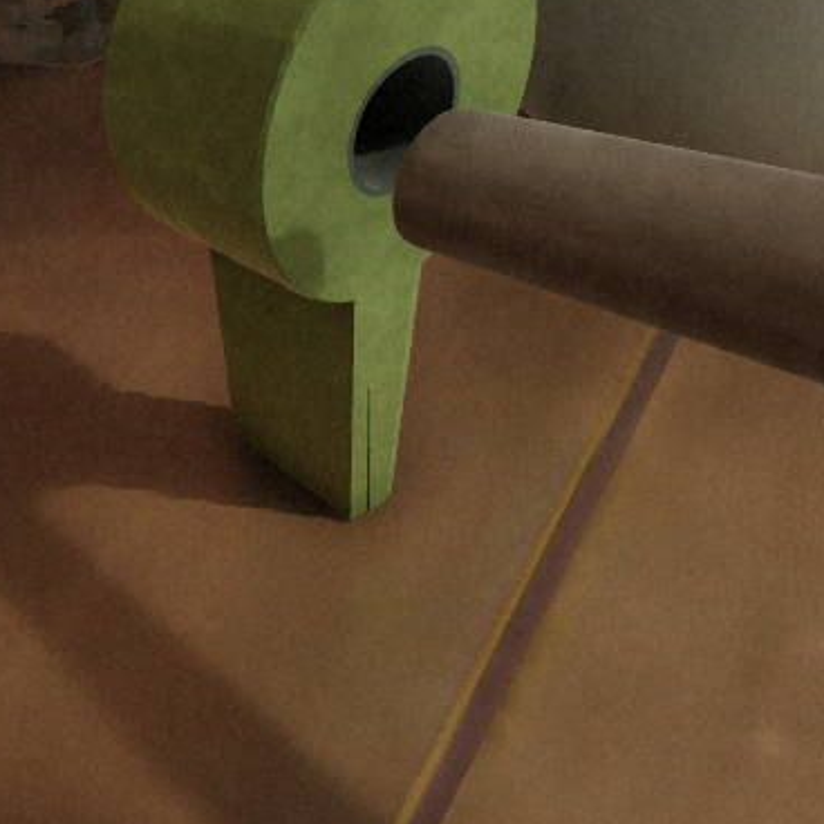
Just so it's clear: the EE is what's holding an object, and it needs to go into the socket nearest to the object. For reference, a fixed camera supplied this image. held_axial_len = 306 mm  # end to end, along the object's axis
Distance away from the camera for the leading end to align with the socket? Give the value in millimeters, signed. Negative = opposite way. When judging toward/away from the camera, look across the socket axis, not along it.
8.6
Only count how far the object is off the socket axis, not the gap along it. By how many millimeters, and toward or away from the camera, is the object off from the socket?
8.6 mm toward the camera.
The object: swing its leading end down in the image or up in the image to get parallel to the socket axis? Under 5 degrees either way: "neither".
neither
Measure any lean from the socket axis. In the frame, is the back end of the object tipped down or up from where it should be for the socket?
up
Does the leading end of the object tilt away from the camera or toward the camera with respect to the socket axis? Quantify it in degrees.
Toward, 2.5 degrees
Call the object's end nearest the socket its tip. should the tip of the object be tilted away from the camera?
yes
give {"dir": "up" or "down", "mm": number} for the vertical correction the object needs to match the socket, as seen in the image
{"dir": "up", "mm": 3.5}
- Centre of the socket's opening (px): (404, 123)
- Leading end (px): (421, 173)
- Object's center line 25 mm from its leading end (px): (720, 251)
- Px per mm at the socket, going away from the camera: 6.2
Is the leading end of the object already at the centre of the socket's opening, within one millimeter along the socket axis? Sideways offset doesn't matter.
No
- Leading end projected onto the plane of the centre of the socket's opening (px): (336, 144)
